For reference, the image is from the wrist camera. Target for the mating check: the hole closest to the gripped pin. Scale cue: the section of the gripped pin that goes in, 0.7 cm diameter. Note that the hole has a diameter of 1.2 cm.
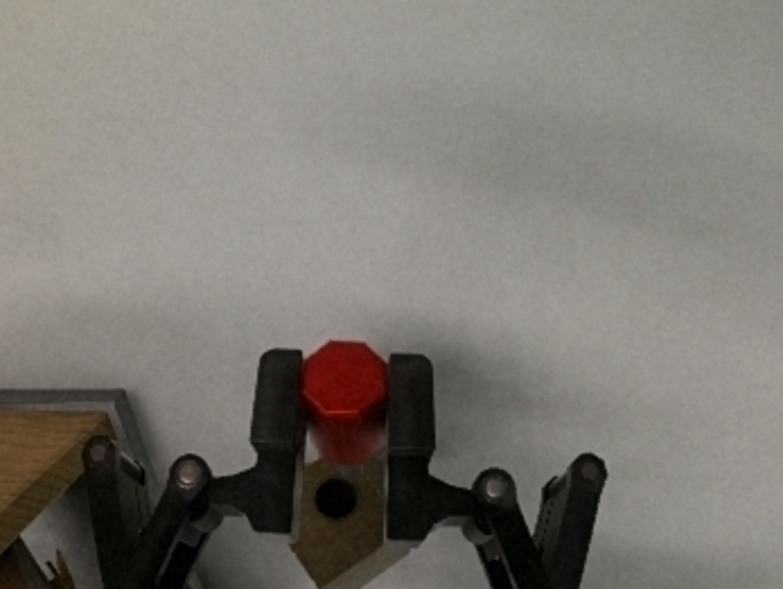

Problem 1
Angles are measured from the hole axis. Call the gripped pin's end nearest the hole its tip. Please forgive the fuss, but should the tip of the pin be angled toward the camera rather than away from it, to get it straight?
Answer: Yes
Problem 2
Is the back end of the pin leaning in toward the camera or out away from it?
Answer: toward
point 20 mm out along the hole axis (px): [325, 470]
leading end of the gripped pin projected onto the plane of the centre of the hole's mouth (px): [354, 483]
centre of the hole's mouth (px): [335, 498]
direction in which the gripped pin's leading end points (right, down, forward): [-0.02, 0.46, 0.89]
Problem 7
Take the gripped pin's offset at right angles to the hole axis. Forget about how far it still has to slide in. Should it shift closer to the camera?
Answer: Yes
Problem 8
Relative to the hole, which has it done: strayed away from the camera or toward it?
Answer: away
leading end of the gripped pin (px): [349, 467]
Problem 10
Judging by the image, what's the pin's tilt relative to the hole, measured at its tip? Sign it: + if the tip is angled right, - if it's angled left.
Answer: -3°
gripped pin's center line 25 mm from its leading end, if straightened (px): [337, 424]
